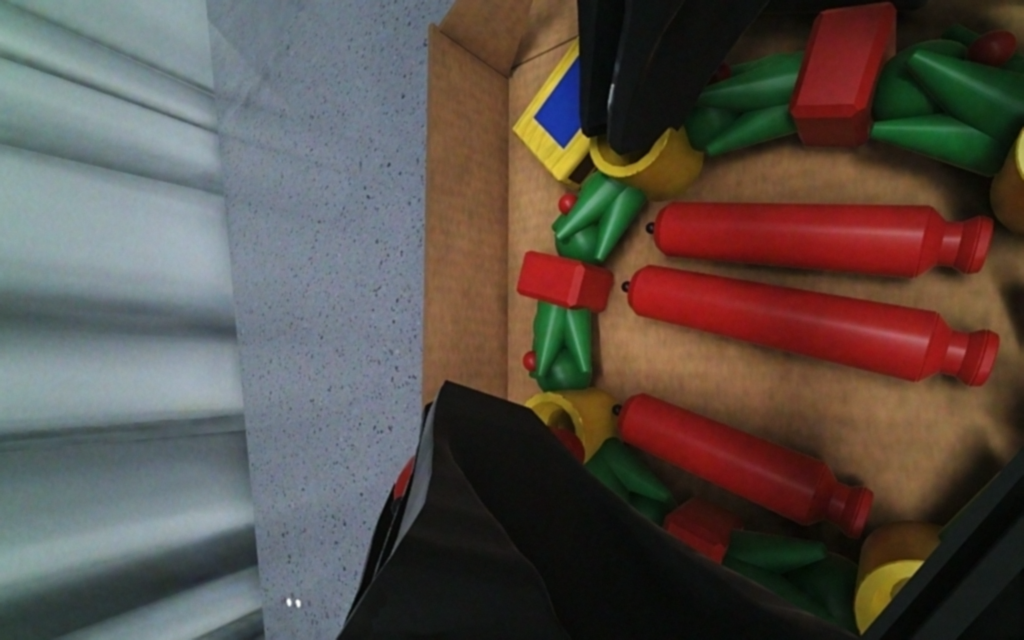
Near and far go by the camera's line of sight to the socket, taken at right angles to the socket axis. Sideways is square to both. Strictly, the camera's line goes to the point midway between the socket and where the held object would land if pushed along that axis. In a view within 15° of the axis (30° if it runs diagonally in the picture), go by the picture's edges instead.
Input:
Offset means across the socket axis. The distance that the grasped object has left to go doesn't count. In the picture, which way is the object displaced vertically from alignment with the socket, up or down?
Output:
Down

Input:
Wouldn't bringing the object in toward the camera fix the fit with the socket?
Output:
No

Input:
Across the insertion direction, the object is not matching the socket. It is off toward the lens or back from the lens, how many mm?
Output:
Toward the lens, 10.6 mm.

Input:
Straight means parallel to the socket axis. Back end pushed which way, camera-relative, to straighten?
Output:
Away from the camera.

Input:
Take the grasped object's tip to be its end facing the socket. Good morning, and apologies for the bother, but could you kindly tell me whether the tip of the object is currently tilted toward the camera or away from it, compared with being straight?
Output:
Away

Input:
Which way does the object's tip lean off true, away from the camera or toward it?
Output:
Away
